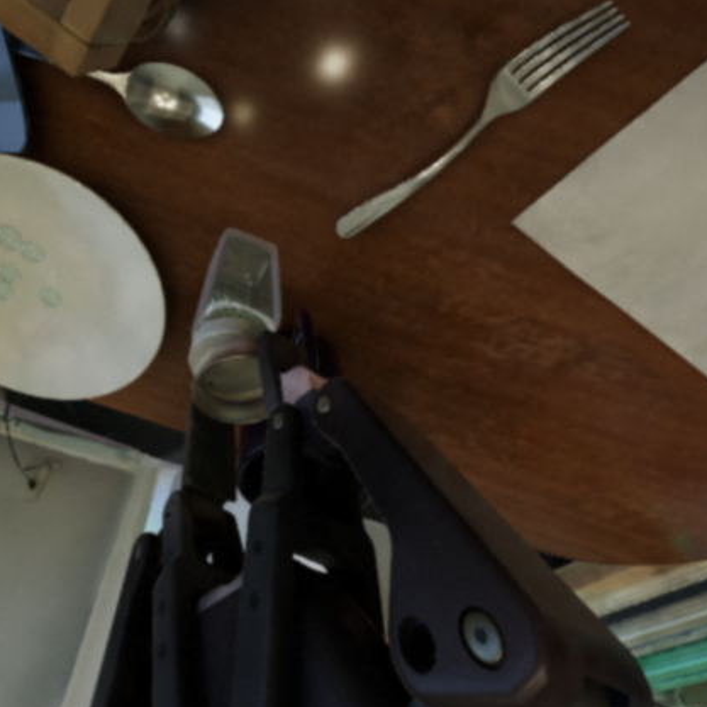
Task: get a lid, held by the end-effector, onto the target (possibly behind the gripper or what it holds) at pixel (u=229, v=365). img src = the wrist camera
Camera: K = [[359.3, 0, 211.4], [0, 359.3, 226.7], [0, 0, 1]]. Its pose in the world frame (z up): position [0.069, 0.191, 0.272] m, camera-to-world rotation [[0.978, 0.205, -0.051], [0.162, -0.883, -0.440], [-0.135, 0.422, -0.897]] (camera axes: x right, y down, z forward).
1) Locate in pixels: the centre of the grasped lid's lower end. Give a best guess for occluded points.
(240, 370)
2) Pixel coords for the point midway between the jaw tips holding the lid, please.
(243, 373)
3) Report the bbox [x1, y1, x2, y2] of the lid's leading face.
[195, 337, 285, 400]
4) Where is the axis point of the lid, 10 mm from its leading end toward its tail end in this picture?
(242, 389)
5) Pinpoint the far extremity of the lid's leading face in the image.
(236, 400)
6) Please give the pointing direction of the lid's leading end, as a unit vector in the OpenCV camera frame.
[-0.04, -0.47, 0.88]
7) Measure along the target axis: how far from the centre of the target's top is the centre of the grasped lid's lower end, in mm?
6.3 mm
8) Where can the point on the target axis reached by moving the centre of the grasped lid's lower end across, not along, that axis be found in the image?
(228, 376)
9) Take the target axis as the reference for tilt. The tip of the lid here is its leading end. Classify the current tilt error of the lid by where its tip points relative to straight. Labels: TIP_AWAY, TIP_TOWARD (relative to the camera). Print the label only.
TIP_TOWARD
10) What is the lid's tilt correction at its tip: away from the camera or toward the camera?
The tip needs 2° away from the camera.
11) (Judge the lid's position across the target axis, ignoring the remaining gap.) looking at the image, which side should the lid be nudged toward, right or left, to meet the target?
left
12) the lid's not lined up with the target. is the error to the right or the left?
to the right
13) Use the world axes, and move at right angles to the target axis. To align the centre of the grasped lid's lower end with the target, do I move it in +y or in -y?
-y
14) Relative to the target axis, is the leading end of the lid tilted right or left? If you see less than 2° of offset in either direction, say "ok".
left
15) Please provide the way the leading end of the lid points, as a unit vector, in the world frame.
[-0.18, 0.02, -0.98]
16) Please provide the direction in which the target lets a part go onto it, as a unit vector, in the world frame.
[0.00, 0.00, -1.00]
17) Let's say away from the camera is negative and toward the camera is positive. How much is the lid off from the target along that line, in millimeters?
+4.5 mm
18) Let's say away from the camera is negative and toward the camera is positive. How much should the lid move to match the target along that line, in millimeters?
-4.5 mm
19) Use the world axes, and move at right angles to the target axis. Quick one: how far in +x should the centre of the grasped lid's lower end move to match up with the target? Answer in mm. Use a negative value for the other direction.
-4.4
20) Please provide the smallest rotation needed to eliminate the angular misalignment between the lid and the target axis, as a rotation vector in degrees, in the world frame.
[-1, -10, 0]
